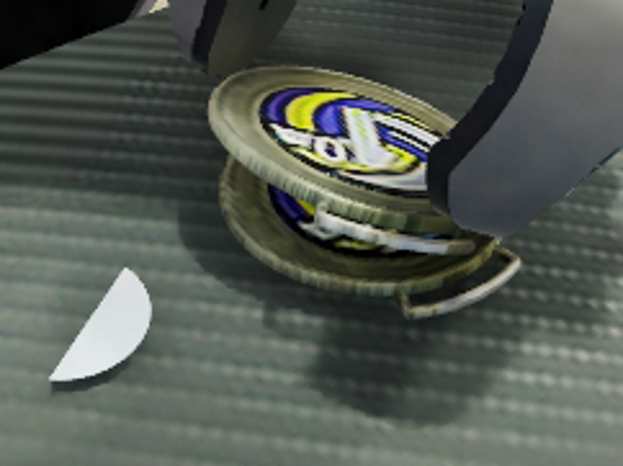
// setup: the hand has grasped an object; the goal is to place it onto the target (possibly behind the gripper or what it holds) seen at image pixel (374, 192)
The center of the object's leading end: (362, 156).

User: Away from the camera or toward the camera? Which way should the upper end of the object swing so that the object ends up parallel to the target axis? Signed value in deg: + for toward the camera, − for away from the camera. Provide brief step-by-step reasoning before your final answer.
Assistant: If it were straight, the object would be seen about 53° from end-on
It's seen about 66° from end-on
Its upper end leans 66 - 53 = 13° away from the camera, so its bottom points toward the camera
=> 13
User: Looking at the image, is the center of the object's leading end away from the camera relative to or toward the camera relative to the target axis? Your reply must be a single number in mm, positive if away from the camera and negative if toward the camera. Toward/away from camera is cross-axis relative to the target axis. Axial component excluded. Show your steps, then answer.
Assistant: Bottom at (362, 156), target at (374, 192)
Gap along the axis ≈ 9.6 mm
Pushed straight on, it lands at (356, 214)
Its miss has a component of 23.4 px toward the camera
Scale that way ≈ 4.79 px/mm
Offset = 23.4 / 4.79 = 4.9 mm
=> -4.9
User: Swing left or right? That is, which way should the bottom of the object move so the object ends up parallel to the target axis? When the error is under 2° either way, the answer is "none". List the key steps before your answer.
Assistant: Bottom at (362, 156)
10 mm back along its center line: (386, 85)
If it were straight, that would be at (368, 89)
The difference has a component of 17.2 px right
At about 8.37 px/mm, that's 17.2 / 8.37 = 2.1 mm
Its upper end leans asin(2.1 / 10) = 12° that way, so its bottom points left
=> Right
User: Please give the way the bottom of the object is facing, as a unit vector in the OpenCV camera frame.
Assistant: [-0.21, 0.75, 0.62]
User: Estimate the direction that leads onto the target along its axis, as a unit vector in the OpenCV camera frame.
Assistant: [0.04, 0.65, 0.76]
